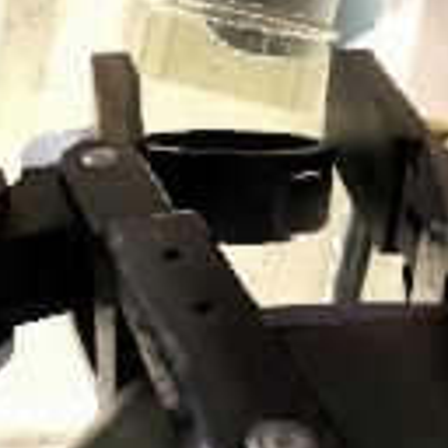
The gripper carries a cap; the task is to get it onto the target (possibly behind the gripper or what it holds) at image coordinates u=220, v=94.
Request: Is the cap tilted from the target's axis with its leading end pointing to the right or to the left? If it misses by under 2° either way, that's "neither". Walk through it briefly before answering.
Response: Leading end at (228, 140)
10 mm back along its center line: (227, 192)
If it were straight, that would be at (216, 191)
The difference has a component of 11.4 px to the right
At about 5.37 px/mm, that's 11.4 / 5.37 = 2.1 mm
Its rear end leans asin(2.1 / 10) = 12° that way, so its leading end points to the left
=> Left
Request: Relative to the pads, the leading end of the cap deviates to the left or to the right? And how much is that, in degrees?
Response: Right, 1°
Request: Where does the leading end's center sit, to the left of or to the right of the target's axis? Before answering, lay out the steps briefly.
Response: Leading end at (228, 140), target at (220, 94)
Gap along the axis ≈ 8.1 mm
Pushed straight on, it lands at (237, 98)
Its miss has a component of 17.9 px to the right
Scale that way ≈ 5.31 px/mm
Offset = 17.9 / 5.31 = 3.4 mm
=> Right
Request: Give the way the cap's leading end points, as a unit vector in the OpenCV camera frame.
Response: [0.01, -1.00, -0.01]
